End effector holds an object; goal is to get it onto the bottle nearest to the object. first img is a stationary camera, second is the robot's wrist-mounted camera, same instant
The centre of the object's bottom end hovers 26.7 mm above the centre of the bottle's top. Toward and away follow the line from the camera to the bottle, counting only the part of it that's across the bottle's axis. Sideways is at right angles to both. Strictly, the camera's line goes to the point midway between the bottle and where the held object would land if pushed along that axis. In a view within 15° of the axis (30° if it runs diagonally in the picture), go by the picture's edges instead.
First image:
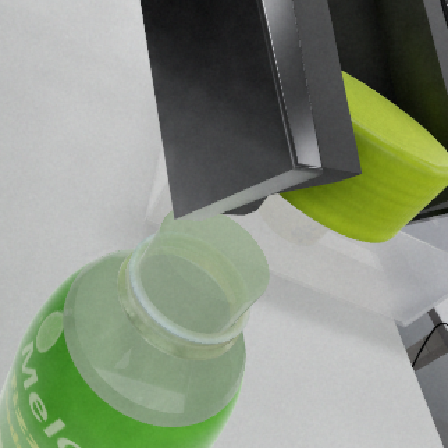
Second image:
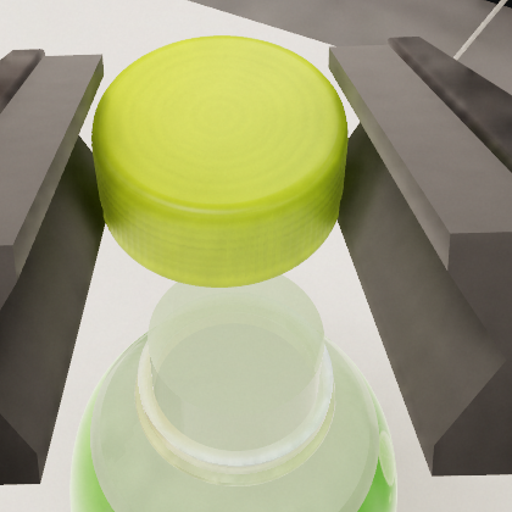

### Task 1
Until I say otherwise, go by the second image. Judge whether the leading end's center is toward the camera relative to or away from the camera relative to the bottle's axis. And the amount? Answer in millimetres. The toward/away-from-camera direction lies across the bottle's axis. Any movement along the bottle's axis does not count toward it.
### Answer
5.3 mm away
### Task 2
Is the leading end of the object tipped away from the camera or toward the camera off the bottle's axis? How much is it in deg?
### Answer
1 deg away
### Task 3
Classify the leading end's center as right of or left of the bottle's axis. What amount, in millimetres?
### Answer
2.2 mm left
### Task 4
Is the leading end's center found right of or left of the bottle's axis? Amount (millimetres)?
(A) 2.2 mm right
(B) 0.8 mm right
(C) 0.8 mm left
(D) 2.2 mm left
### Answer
D
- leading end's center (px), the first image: [316, 172]
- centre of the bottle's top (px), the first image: [216, 250]
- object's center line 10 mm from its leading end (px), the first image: [358, 122]
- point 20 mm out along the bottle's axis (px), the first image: [269, 179]
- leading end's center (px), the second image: [220, 187]
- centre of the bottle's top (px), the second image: [235, 334]
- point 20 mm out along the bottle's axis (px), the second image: [237, 252]
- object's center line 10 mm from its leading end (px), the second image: [219, 132]
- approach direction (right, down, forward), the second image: [0.03, 0.62, 0.78]
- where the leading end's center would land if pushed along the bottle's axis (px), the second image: [220, 303]
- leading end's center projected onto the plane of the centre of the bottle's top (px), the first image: [235, 270]
